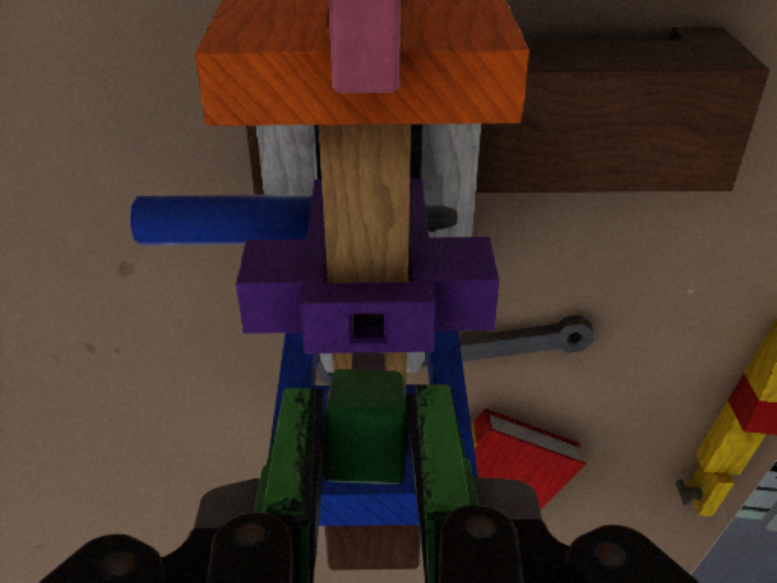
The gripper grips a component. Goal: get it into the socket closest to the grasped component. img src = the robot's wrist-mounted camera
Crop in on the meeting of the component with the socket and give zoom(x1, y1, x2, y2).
zoom(260, 300, 450, 490)
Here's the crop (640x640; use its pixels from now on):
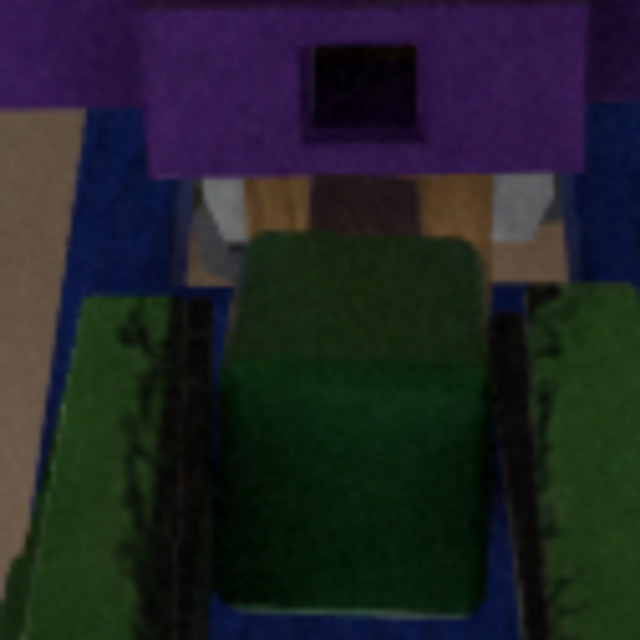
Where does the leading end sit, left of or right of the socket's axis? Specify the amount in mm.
0.0 mm
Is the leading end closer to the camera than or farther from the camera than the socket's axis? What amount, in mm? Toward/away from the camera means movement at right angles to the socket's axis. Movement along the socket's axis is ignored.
farther, 0.3 mm
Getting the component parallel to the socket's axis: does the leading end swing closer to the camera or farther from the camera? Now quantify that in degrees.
closer, 24°
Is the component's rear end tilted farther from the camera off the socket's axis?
no
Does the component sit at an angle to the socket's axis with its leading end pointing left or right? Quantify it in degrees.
right, 1°
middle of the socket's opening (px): (364, 93)
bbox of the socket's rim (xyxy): [304, 47, 422, 138]
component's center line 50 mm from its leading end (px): (354, 483)
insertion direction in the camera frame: [-0.02, -0.60, 0.80]
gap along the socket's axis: 13.0 mm
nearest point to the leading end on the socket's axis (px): (364, 203)
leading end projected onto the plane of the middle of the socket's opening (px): (364, 95)
